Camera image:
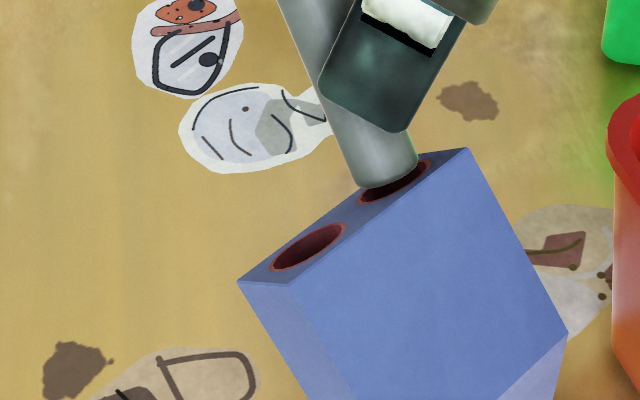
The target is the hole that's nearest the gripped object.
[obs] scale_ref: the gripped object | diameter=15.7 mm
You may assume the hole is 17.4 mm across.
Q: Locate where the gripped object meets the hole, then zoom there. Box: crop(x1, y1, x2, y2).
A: crop(220, 0, 550, 330)
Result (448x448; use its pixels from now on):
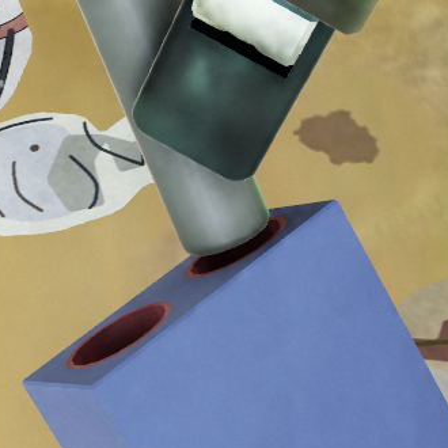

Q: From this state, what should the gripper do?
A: Tilt the gripped object's back end 7° to the left, pivoting on its leading end. Then push it straight in.
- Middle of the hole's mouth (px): (235, 246)
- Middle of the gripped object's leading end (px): (229, 238)
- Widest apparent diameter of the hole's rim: 104 px
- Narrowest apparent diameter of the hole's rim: 25 px
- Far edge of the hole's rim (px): (229, 236)
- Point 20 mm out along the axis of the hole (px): (178, 145)
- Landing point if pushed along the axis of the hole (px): (234, 247)
